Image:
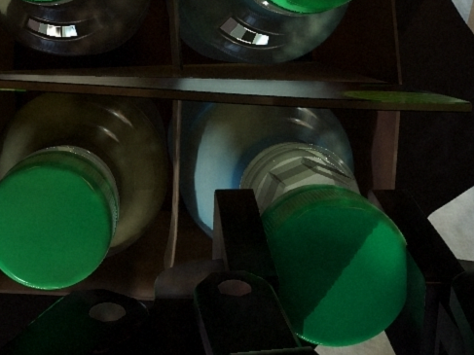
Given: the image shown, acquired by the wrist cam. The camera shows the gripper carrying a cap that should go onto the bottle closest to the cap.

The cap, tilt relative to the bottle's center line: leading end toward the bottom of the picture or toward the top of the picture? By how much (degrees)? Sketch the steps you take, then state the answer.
Leading end at (317, 250)
10 mm back along its center line: (328, 262)
If it were straight, that would be at (329, 263)
The difference has a component of 0.6 px toward the top of the picture
At about 5.65 px/mm, that's 0.6 / 5.65 = 0.1 mm
Its rear end leans asin(0.1 / 10) = 1° that way, so its leading end points toward the bottom of the picture
Answer: down, 1°
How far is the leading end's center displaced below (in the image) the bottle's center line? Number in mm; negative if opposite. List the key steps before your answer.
Leading end at (317, 250), bottle at (317, 218)
Gap along the axis ≈ 9.2 mm
Pushed straight on, it lands at (307, 239)
Its miss has a component of 20.9 px toward the bottom of the picture
Scale that way ≈ 5.03 px/mm
Offset = 20.9 / 5.03 = 4.2 mm
Answer: 4.2
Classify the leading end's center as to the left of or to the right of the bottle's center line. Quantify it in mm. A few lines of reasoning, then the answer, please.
Leading end at (317, 250), bottle at (317, 218)
Gap along the axis ≈ 9.2 mm
Pushed straight on, it lands at (307, 239)
Its miss has a component of 9.5 px left
Scale that way ≈ 5.06 px/mm
Offset = 9.5 / 5.06 = 1.9 mm
Answer: left, 1.9 mm
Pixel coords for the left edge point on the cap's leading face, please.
(250, 250)
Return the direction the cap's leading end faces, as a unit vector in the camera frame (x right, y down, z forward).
[-0.02, -0.05, 1.00]
